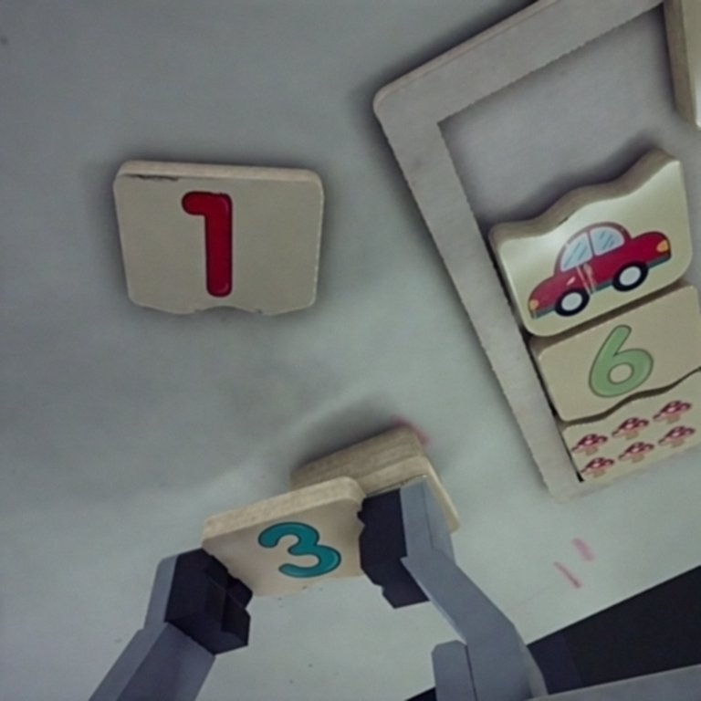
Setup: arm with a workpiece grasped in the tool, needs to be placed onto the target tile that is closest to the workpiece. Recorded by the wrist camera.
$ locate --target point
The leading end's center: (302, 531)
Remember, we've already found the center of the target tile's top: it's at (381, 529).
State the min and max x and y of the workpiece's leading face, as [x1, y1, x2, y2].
[200, 473, 397, 579]

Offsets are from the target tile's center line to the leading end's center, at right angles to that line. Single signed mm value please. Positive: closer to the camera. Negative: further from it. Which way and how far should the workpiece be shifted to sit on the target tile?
-13.0

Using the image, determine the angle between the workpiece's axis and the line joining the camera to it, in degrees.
56 degrees

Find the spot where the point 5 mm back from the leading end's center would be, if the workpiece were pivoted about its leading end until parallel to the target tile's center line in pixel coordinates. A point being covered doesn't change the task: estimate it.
(303, 550)

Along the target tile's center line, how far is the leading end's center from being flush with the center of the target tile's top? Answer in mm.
6.3 mm

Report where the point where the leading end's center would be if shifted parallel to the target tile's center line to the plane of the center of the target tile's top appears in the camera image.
(300, 508)

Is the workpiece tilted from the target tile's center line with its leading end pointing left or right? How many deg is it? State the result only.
Right, 5 degrees

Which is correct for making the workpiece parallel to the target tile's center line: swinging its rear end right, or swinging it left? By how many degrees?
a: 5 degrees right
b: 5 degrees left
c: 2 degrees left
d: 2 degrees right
a

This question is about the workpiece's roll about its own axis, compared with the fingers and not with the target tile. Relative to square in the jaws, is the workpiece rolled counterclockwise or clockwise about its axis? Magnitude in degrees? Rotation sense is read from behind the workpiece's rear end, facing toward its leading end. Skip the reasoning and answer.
Clockwise, 1 degree

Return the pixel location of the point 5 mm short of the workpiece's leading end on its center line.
(301, 551)

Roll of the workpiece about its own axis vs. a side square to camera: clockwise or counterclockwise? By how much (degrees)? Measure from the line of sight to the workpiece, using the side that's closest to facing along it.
Counterclockwise, 26 degrees

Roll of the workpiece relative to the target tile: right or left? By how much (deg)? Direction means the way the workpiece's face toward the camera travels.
Right, 2 degrees

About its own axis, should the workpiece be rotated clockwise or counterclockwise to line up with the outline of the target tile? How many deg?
Counterclockwise, 2 degrees

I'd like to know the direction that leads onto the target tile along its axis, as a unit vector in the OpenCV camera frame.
[-0.12, -0.62, 0.78]

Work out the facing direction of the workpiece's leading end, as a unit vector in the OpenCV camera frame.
[-0.04, -0.64, 0.77]

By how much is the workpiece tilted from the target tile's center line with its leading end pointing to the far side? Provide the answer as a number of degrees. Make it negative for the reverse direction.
-1

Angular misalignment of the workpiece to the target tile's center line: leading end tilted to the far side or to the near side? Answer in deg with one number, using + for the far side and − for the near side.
-1

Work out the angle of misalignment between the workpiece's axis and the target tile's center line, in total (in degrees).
5 degrees
